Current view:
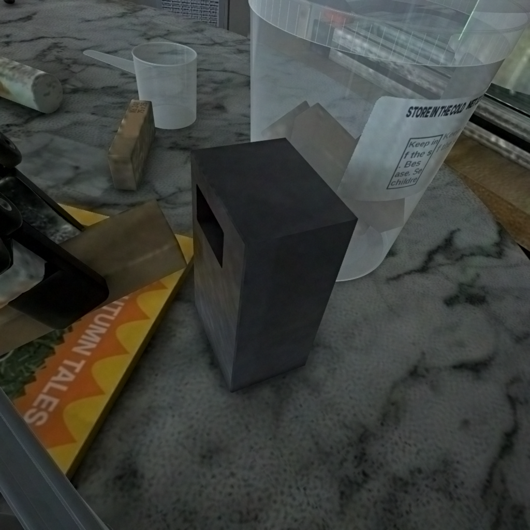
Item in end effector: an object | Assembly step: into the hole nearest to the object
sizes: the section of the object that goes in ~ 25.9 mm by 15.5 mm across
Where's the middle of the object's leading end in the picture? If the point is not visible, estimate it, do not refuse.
(171, 231)
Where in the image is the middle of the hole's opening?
(209, 225)
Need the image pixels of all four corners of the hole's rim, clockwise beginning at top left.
(196, 182), (224, 232), (222, 269), (196, 219)
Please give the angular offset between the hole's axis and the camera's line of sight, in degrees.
75
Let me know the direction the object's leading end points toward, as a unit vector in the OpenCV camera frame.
[0.88, -0.42, 0.22]
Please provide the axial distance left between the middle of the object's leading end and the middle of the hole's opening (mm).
9
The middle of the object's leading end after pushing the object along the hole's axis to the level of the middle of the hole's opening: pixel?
(195, 226)
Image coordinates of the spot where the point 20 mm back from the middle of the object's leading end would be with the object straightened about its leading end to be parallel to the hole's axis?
(116, 243)
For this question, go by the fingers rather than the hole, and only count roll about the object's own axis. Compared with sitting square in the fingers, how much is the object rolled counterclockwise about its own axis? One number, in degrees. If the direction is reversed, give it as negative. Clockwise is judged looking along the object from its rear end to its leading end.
-8
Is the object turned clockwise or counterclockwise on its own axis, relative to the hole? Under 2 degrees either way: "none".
clockwise
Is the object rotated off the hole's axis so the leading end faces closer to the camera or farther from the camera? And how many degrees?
7 degrees closer
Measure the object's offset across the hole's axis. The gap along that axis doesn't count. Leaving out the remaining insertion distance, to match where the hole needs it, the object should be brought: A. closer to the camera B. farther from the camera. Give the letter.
A
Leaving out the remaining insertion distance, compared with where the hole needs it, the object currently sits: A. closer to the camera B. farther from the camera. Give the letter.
B
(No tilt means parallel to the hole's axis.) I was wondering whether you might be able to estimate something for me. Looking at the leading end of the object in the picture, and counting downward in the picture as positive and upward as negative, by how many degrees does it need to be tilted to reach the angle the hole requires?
+12°
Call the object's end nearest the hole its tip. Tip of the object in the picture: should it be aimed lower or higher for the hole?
lower
